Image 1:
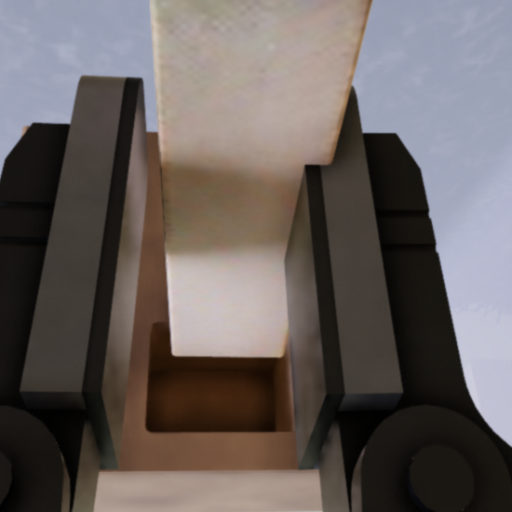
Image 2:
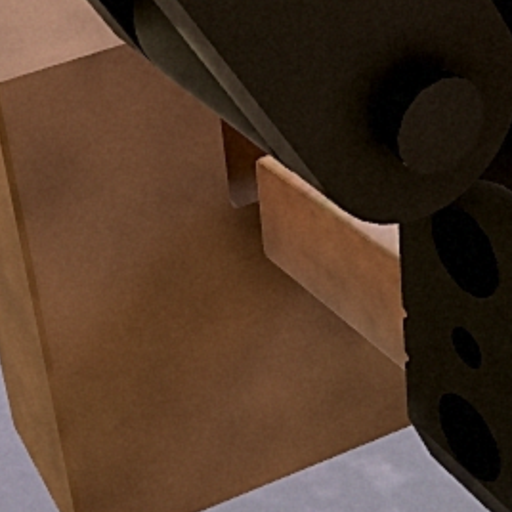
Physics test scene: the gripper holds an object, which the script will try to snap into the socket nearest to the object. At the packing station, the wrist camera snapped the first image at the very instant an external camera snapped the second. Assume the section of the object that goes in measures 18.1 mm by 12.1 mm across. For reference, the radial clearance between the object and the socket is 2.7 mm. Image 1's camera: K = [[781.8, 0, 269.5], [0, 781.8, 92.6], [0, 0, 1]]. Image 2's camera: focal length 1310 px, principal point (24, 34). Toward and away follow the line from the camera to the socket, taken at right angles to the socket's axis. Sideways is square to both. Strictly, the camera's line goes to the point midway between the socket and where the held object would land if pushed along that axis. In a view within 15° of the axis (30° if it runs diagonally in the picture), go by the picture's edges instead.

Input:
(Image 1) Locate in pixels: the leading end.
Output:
(228, 322)

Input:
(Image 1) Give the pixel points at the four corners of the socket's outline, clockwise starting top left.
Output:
(150, 321), (291, 323), (298, 431), (144, 432)

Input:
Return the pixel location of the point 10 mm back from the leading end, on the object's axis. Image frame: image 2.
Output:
(386, 221)

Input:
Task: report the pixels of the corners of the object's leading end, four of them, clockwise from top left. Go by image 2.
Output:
(252, 157), (396, 107), (400, 203), (261, 255)

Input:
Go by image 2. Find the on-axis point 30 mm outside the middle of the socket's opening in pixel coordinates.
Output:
(504, 242)

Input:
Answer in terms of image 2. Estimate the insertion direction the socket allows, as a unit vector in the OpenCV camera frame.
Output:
[-0.33, -0.34, 0.88]

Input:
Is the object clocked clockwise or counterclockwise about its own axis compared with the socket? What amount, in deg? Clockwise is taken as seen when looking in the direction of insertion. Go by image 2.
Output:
2° clockwise

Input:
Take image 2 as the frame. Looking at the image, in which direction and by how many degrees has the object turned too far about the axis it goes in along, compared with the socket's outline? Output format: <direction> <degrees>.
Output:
clockwise 2

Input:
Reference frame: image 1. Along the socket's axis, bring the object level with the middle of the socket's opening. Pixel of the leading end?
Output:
(227, 327)

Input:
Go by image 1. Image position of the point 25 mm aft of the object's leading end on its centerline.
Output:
(235, 251)

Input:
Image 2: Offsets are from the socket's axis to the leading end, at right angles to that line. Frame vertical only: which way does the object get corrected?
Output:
Toward the top

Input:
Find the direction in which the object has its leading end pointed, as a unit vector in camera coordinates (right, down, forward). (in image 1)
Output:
[-0.08, 0.62, 0.78]

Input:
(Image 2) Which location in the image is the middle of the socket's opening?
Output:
(321, 106)

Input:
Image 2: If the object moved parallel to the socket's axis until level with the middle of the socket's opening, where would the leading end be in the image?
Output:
(319, 173)

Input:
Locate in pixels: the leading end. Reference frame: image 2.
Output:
(329, 181)

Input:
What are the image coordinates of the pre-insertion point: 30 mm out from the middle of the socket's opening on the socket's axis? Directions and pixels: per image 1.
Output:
(243, 291)

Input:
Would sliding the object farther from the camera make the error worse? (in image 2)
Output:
Yes

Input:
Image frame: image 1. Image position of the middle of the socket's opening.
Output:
(222, 375)

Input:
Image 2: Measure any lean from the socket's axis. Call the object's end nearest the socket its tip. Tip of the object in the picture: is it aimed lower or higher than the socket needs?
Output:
lower

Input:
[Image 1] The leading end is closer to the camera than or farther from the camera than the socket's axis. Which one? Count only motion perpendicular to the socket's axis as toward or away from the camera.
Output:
Farther
